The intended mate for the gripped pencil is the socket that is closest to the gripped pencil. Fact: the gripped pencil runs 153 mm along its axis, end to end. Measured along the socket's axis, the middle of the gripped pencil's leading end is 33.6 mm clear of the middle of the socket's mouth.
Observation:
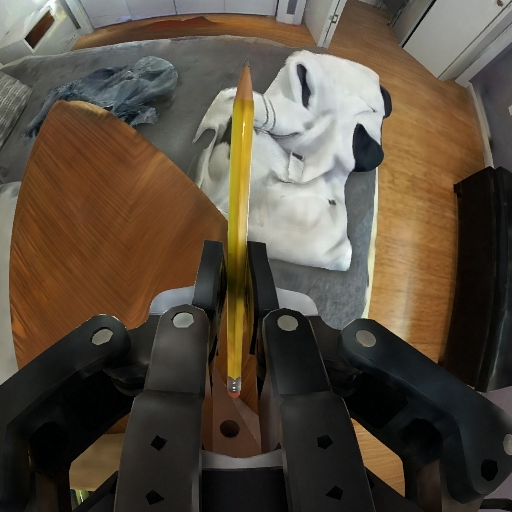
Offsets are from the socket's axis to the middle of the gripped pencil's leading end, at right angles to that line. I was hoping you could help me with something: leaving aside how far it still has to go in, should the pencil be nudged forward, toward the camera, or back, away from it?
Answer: forward
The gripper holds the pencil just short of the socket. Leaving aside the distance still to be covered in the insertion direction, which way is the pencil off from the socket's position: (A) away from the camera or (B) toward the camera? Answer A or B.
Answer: A
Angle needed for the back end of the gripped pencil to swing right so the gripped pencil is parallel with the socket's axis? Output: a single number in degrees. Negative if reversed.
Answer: 0
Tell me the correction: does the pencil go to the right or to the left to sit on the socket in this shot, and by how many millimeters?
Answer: To the left, 2.3 millimeters
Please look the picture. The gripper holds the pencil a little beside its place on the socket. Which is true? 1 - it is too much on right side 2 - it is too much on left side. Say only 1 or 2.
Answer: 1
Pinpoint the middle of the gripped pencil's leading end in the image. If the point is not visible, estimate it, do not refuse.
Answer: [233, 393]
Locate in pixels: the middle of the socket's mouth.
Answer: [229, 428]
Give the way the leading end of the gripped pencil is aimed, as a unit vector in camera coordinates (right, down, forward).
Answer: [-0.07, 0.90, 0.43]
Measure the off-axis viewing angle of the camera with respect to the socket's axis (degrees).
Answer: 27
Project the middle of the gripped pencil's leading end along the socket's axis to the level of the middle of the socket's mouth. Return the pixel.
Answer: [233, 421]
